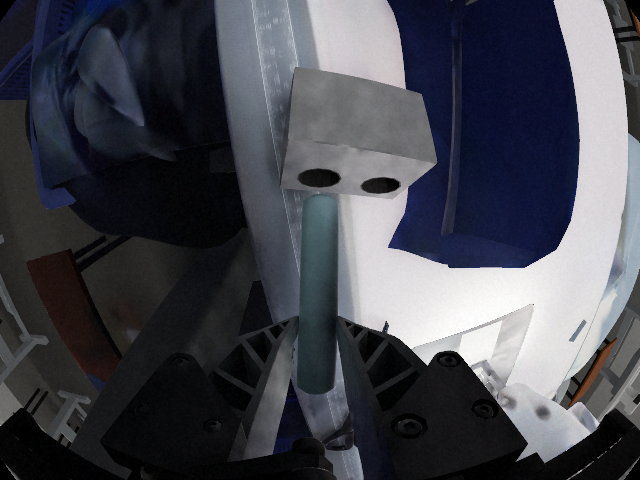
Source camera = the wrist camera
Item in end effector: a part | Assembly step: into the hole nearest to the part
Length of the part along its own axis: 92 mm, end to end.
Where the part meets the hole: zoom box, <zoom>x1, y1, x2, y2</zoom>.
<zoom>200, 130, 400, 330</zoom>
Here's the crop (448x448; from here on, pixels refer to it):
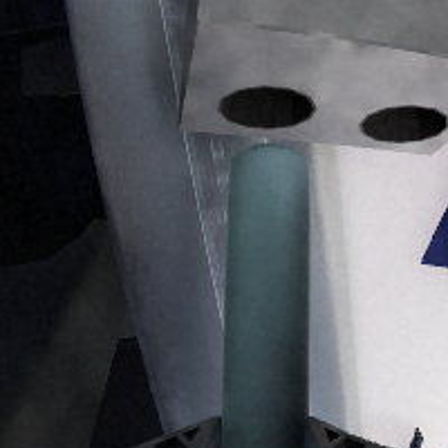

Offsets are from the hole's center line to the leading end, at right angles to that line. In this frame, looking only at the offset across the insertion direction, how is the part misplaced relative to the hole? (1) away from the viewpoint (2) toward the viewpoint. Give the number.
1

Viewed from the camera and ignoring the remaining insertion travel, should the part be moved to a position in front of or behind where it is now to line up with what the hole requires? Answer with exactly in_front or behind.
in_front
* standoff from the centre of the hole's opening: 8.4 mm

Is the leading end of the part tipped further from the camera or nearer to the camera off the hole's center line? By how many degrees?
nearer, 0.2°
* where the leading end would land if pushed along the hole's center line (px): (270, 118)
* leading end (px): (270, 153)

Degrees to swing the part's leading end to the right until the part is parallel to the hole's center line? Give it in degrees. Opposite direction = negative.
-0.8
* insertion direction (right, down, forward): [0.01, -0.97, 0.23]
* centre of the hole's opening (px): (267, 109)
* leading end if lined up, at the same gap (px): (266, 144)
